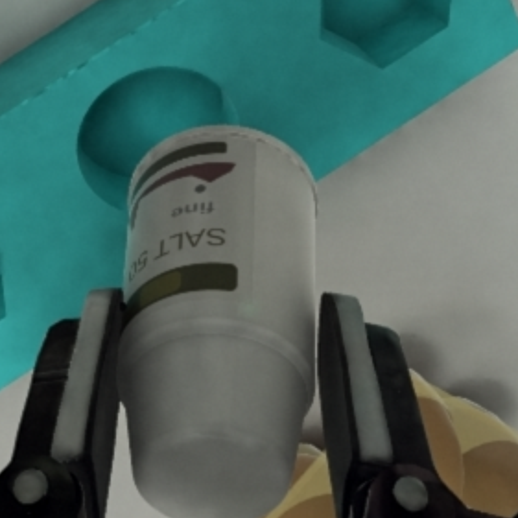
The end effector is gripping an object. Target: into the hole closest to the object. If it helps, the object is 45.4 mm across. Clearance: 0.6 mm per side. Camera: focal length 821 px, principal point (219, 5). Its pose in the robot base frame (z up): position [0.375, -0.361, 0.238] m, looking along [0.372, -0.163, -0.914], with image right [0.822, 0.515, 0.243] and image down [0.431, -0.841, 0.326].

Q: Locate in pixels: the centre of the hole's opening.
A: (160, 143)
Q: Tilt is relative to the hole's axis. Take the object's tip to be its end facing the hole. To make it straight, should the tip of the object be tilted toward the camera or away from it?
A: The tip should be tilted 5° away from the camera.
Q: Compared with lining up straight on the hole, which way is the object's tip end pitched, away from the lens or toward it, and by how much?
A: Toward the lens, 5°
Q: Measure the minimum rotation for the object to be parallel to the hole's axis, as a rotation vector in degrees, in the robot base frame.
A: [-16, 7, 0]
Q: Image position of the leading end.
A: (223, 199)
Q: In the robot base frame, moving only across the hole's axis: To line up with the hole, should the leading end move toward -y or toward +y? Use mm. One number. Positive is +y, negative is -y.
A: -7.4
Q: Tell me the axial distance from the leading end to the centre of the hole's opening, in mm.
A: 36.4
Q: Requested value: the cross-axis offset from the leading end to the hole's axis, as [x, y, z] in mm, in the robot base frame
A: [-5.8, -7.4, 0.0]
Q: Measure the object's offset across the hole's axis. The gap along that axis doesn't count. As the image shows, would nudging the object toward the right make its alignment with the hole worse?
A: Yes
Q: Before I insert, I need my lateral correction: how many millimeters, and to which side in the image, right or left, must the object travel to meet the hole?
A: 9.4 mm, left
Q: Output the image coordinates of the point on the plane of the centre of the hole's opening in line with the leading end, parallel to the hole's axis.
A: (191, 129)
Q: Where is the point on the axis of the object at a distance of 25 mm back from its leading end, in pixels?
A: (221, 280)
